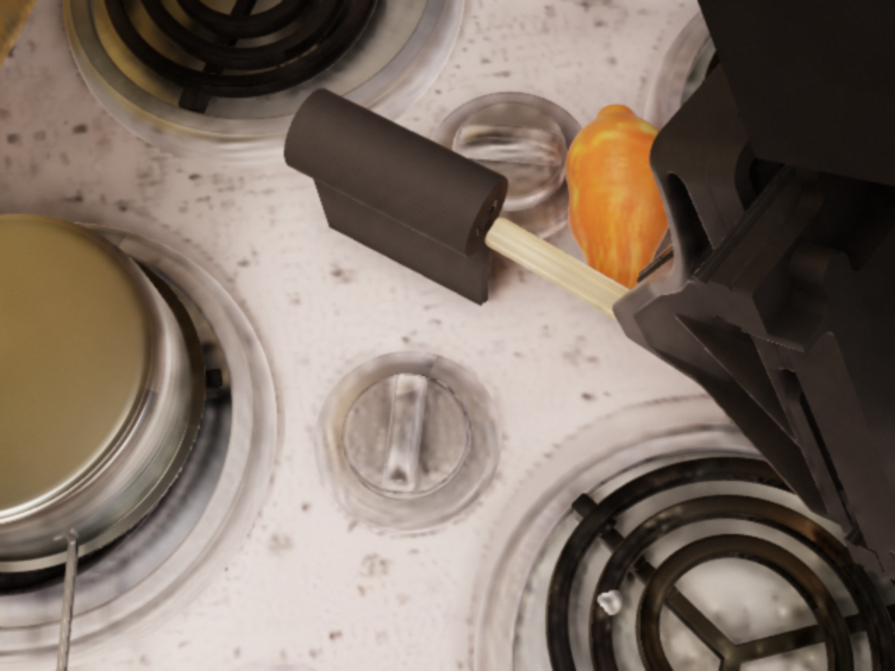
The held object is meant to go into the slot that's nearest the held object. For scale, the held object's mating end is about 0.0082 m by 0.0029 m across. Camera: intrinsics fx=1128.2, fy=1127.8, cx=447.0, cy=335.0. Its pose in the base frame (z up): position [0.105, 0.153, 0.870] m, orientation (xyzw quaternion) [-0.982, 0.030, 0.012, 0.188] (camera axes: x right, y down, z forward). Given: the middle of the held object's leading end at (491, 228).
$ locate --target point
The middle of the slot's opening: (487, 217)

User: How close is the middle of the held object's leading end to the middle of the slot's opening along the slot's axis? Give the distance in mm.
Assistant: 2.5 mm
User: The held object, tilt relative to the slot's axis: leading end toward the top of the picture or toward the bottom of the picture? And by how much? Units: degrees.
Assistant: 3° up
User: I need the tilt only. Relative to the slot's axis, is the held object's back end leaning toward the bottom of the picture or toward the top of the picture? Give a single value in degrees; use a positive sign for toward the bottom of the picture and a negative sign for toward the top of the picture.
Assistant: 3
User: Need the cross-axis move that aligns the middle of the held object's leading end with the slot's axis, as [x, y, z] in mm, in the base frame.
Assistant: [1.2, 1.8, 0.1]
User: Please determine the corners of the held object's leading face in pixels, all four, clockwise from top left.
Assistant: (499, 214), (498, 218), (483, 243), (484, 238)
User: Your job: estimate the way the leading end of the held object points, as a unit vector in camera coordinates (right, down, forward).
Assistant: [-0.86, -0.50, 0.10]
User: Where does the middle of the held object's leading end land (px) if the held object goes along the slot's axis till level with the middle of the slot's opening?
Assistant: (482, 224)
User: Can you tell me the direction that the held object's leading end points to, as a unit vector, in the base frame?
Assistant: [-0.83, 0.55, 0.12]
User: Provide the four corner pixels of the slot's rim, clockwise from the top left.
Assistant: (495, 200), (495, 207), (478, 235), (478, 228)
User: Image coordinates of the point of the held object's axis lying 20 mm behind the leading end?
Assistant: (558, 267)
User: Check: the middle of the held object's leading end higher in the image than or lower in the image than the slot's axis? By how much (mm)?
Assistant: 2.1 mm lower
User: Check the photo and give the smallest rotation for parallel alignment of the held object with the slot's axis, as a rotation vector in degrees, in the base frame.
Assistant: [-4, -6, 0]
